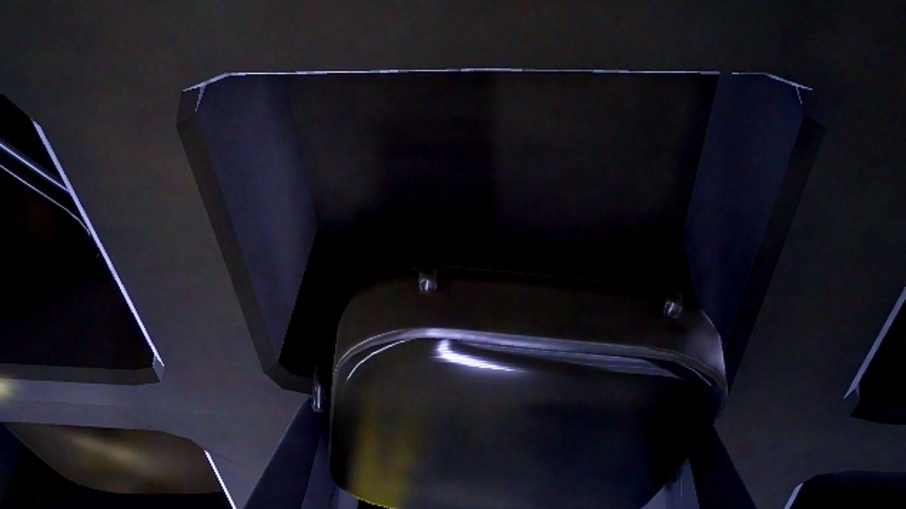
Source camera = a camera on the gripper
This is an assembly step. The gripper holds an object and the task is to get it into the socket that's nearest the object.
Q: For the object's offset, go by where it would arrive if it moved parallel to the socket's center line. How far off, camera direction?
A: 10 mm too far from the camera.

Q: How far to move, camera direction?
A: 10 mm toward the camera.

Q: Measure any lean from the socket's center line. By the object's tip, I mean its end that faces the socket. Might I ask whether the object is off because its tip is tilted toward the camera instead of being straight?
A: Yes

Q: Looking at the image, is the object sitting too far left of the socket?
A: No

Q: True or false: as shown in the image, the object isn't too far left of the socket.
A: True
